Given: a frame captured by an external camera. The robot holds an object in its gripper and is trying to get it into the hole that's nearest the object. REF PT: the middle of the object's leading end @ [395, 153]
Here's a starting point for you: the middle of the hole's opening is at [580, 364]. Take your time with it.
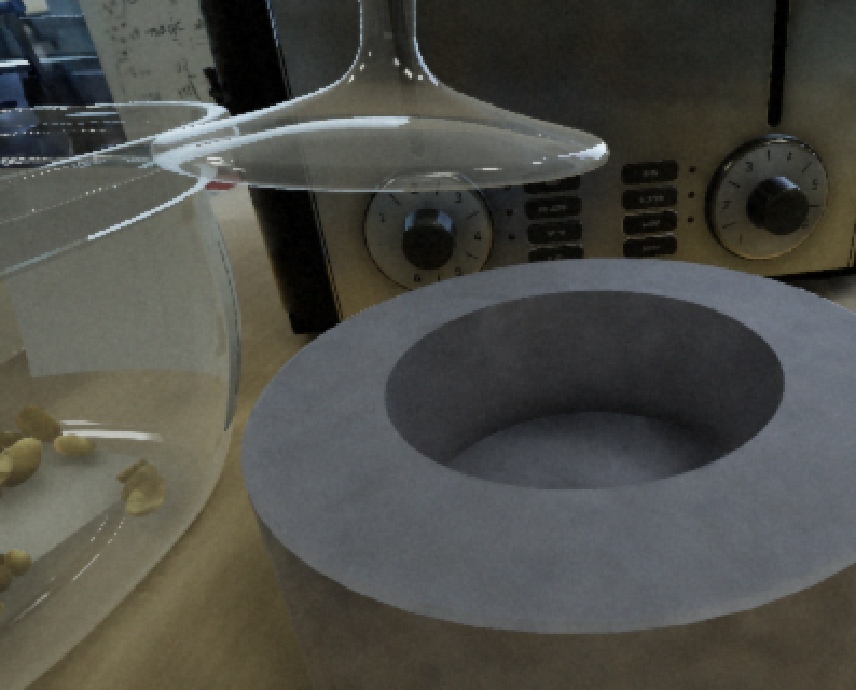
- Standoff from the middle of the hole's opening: 45.3 mm
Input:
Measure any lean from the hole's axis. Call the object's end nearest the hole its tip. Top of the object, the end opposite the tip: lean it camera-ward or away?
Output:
Camera-ward
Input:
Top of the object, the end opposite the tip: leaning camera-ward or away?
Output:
Away
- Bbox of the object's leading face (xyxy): [151, 131, 607, 192]
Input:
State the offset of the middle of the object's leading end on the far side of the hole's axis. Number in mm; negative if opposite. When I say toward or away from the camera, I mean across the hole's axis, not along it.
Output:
7.5
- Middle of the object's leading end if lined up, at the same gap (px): [569, 145]
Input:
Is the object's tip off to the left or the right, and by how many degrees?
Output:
The left, 5.8°
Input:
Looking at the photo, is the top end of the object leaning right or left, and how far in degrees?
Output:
Right, 5.8°
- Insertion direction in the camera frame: [0.06, 0.89, 0.45]
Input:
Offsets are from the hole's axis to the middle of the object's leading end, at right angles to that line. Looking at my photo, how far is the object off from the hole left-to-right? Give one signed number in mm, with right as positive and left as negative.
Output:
-32.0 mm
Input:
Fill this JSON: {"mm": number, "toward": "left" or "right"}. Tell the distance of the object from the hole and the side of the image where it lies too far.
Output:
{"mm": 32.0, "toward": "left"}
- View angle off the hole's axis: 61.3°
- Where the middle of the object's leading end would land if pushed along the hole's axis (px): [430, 365]
